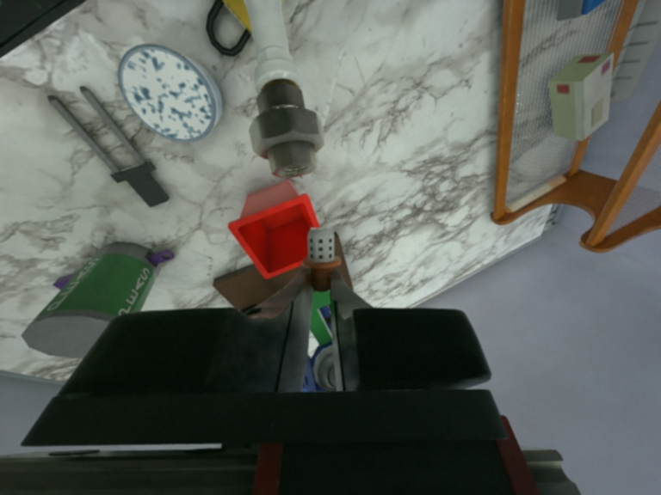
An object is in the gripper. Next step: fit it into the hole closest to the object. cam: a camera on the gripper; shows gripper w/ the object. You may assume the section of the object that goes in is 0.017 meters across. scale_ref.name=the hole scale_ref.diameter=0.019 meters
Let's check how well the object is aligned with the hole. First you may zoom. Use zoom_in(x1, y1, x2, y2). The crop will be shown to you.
zoom_in(200, 140, 390, 330)
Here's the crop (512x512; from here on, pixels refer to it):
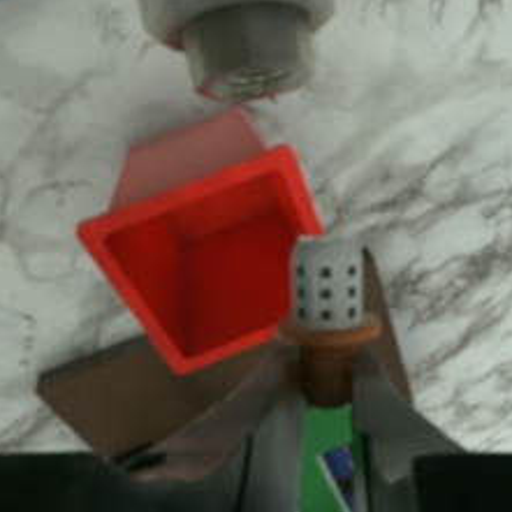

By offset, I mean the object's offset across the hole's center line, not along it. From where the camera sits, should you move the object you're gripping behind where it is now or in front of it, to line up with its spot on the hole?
In front

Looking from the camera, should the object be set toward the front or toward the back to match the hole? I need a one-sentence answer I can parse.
It should be set toward the front.

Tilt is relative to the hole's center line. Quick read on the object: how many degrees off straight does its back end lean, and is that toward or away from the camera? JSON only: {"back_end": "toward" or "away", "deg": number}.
{"back_end": "away", "deg": 6}

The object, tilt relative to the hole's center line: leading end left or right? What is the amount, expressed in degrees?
right, 10°

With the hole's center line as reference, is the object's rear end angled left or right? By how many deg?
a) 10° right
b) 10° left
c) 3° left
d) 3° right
b

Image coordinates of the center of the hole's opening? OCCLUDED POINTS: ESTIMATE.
[256, 86]

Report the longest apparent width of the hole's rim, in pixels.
85 px

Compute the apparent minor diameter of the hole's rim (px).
23 px

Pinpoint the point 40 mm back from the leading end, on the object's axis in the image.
[328, 394]

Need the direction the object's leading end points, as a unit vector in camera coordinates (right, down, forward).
[0.00, -0.98, -0.20]

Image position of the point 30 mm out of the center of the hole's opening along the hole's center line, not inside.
[282, 219]

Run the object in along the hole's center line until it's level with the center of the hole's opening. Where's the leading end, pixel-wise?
[298, 86]

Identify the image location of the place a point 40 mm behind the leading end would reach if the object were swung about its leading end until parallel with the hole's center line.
[356, 396]
